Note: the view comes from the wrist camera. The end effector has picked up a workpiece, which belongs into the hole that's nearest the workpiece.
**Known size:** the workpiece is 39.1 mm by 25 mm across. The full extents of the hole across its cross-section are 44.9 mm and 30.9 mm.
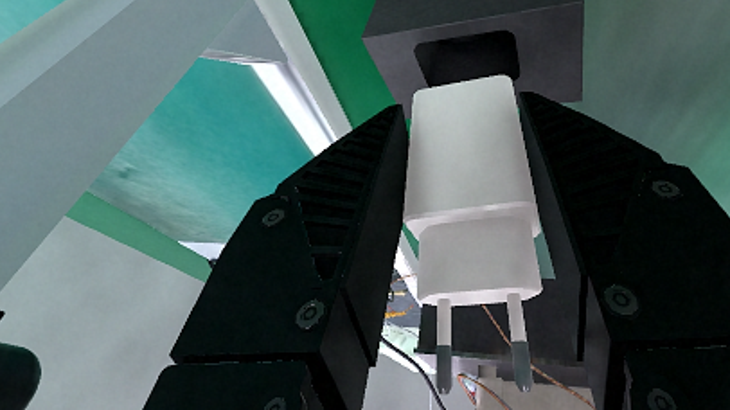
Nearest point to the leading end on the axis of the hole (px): (465, 101)
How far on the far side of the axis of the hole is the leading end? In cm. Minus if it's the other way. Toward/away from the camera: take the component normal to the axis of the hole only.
0.0
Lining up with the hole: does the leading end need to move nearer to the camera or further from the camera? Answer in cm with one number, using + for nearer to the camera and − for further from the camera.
0.0
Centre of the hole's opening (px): (467, 63)
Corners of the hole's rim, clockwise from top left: (410, 44), (513, 28), (521, 80), (430, 91)
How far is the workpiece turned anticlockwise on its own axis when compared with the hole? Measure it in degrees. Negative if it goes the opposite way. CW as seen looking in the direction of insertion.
0
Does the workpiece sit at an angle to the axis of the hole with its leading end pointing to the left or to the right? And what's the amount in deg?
5° left
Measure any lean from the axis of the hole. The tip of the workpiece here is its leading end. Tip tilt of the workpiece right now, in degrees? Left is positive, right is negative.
+5°
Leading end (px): (465, 101)
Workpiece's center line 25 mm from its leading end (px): (469, 153)
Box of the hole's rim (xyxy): [410, 28, 521, 91]
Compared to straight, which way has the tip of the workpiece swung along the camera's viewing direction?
Away from the camera
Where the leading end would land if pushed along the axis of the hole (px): (467, 63)
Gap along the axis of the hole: 2.3 cm
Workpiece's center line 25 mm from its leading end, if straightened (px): (463, 154)
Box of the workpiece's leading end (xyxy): [410, 70, 517, 127]
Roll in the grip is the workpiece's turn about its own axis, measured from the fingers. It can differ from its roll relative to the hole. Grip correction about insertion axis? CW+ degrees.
+7°
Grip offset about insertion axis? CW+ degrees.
-7°
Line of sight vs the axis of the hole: 43°
